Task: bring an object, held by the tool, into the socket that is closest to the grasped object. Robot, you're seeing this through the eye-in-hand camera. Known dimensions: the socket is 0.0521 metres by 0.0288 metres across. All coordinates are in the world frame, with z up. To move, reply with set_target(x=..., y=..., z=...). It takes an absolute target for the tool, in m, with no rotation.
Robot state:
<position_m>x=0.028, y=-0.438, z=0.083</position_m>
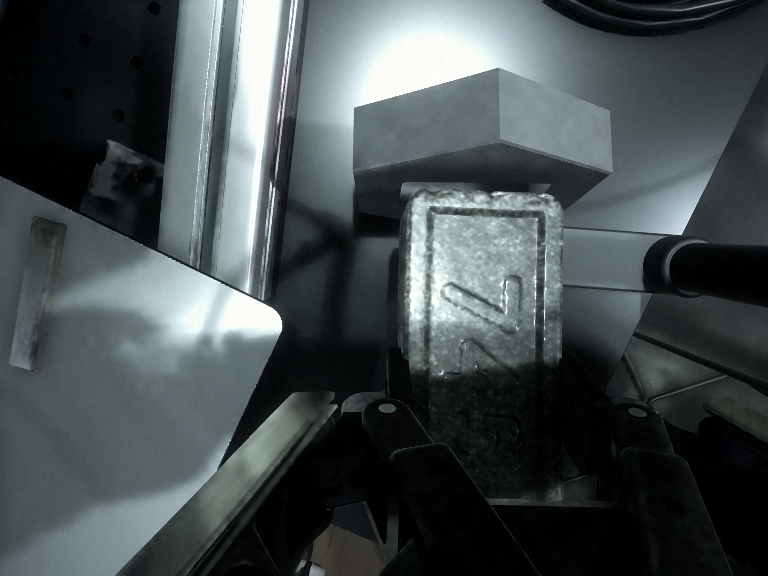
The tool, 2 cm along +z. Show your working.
Now at x=0.028, y=-0.438, z=0.083
Move by x=0.000, y=0.000, z=0.020
x: 0.028 + 0.000 = 0.028
y: -0.438 + 0.000 = -0.438
z: 0.083 + 0.020 = 0.103
Final answer: set_target(x=0.028, y=-0.438, z=0.103)
